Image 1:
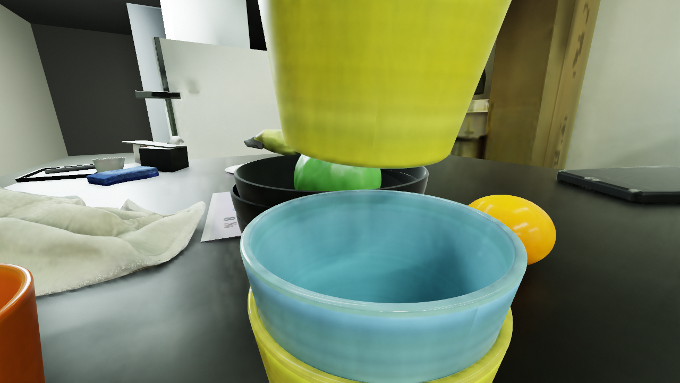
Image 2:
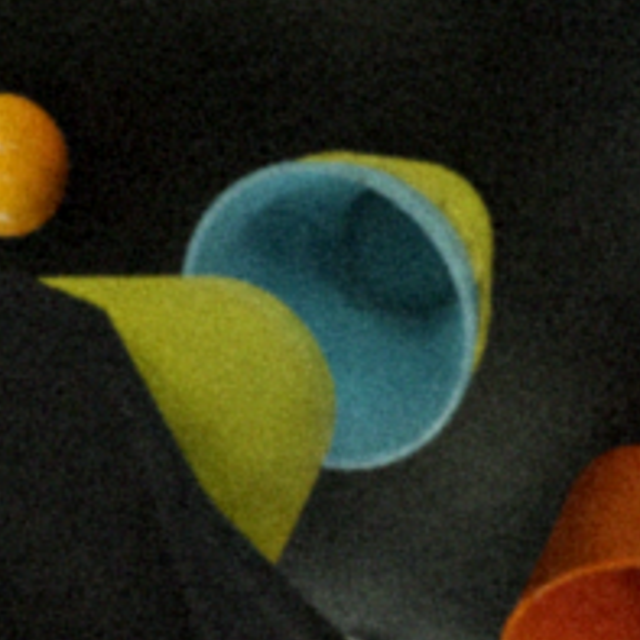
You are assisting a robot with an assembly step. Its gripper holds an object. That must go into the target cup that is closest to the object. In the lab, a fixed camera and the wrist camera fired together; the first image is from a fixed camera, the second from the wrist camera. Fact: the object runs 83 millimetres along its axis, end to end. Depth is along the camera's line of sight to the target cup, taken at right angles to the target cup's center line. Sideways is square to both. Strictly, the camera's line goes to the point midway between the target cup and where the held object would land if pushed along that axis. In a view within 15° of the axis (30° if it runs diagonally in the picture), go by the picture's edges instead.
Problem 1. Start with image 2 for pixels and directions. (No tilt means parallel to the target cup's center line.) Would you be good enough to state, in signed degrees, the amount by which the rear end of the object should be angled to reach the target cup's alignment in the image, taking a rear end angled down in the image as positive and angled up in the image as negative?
+2.2°

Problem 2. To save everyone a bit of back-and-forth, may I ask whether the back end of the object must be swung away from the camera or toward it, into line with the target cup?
Away

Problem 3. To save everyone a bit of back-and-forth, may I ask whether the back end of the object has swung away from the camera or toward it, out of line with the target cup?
Toward

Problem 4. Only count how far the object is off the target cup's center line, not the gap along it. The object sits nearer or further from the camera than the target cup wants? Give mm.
Further, 15.5 mm.

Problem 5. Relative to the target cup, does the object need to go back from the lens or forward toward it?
Forward toward the lens, 15.5 mm.
